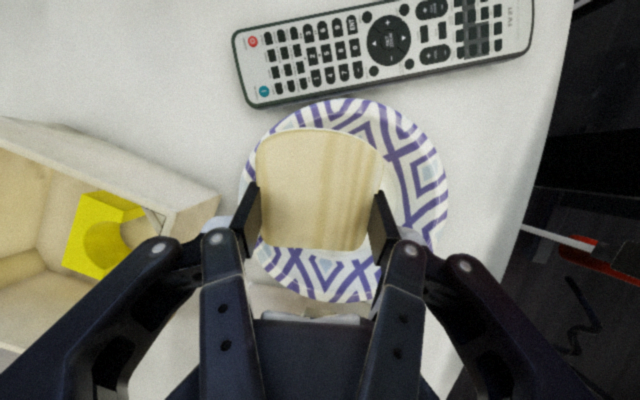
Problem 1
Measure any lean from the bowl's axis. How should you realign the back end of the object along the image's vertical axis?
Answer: Tilt it up
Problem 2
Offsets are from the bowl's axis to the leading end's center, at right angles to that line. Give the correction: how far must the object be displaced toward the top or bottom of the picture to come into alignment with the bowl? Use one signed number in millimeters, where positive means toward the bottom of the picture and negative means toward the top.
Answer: +18.7 mm
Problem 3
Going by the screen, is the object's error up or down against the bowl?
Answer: The error is up on the screen.
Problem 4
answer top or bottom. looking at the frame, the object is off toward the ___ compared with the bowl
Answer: top
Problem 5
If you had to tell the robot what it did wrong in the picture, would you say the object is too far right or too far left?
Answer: I'd say it's too far left.
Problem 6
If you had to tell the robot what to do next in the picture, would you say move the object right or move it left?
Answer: I'd say move it right.
